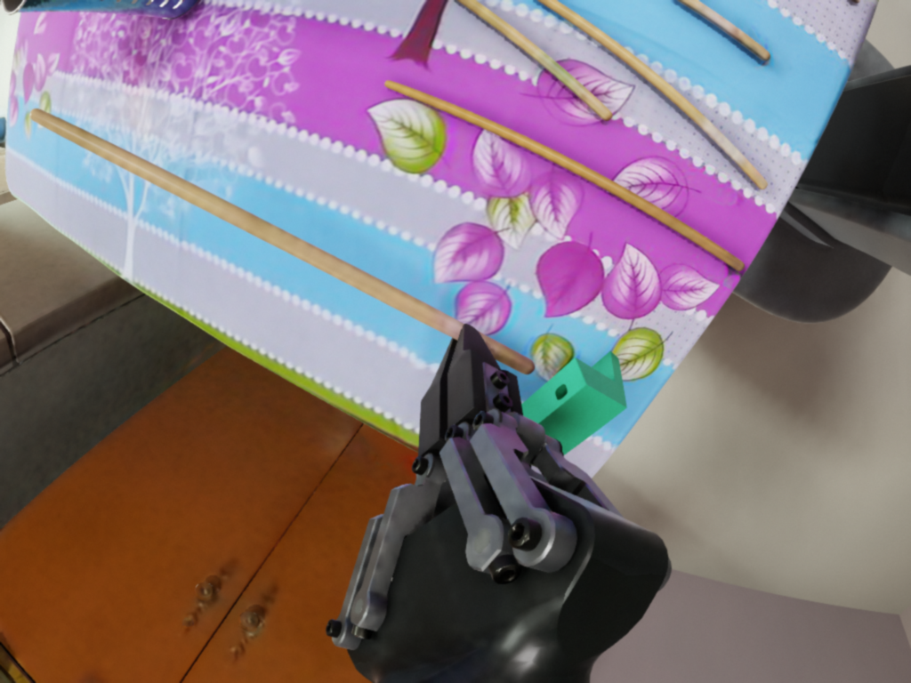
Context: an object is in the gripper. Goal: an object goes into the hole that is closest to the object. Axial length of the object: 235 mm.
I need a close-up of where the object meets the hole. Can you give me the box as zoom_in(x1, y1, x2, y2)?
zoom_in(460, 310, 600, 450)
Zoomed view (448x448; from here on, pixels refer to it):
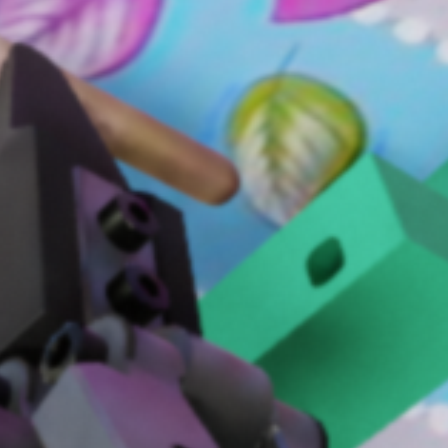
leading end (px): [231, 188]
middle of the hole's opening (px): [325, 261]
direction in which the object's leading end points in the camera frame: [0.80, 0.41, 0.44]
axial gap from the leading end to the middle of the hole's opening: 31 mm
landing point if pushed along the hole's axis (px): [371, 264]
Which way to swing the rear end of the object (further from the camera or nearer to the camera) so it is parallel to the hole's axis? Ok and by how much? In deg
nearer, 1 degree
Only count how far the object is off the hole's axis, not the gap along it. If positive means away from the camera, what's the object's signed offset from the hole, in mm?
-10 mm
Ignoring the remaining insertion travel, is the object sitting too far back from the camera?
No.
